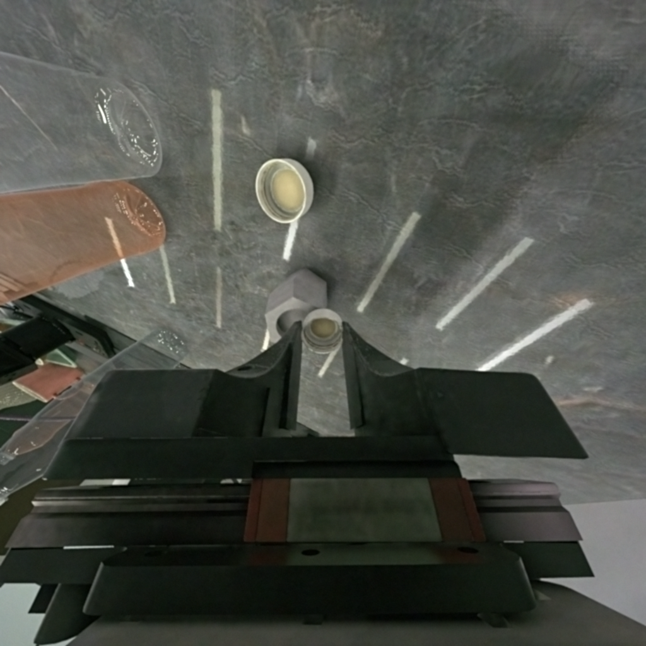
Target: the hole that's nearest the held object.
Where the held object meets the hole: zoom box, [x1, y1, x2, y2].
[260, 250, 400, 390]
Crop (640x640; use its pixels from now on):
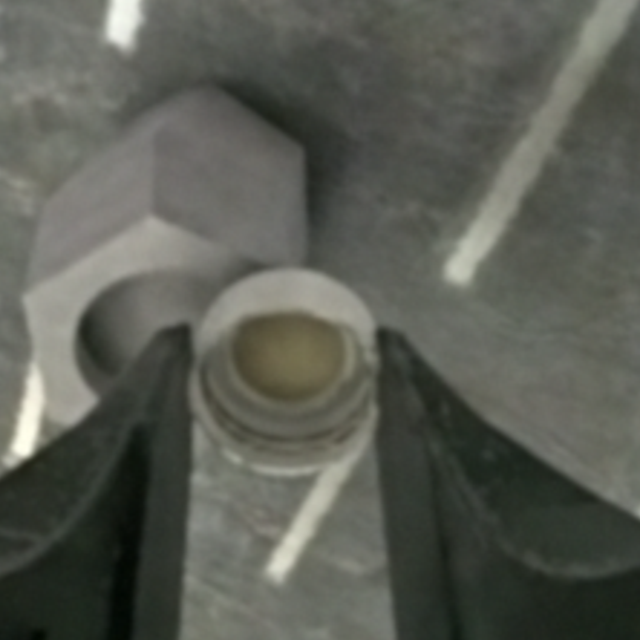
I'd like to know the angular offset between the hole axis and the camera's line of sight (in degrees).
34
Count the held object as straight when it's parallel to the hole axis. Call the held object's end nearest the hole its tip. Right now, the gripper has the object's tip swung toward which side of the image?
Right
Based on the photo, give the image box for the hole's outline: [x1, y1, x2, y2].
[73, 268, 260, 422]
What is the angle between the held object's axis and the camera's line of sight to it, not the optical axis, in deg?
29
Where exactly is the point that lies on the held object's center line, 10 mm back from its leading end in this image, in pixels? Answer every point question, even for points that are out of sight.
(287, 380)
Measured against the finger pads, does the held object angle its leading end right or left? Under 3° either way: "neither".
neither
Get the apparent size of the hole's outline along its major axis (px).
187
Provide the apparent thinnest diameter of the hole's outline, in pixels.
154
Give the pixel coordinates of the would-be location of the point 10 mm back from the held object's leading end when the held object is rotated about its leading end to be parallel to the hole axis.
(295, 384)
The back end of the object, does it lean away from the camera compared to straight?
No
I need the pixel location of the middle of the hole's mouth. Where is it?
(167, 349)
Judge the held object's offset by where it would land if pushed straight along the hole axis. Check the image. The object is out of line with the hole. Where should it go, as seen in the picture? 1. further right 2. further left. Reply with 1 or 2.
2
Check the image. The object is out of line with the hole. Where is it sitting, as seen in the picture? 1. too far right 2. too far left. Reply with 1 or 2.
1
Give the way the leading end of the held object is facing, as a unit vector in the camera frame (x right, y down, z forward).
[0.01, -0.48, 0.88]
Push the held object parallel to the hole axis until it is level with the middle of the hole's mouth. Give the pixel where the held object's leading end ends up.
(286, 336)
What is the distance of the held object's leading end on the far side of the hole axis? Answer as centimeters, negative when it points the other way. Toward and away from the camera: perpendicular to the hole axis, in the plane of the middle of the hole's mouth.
-0.04
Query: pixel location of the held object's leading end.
(288, 348)
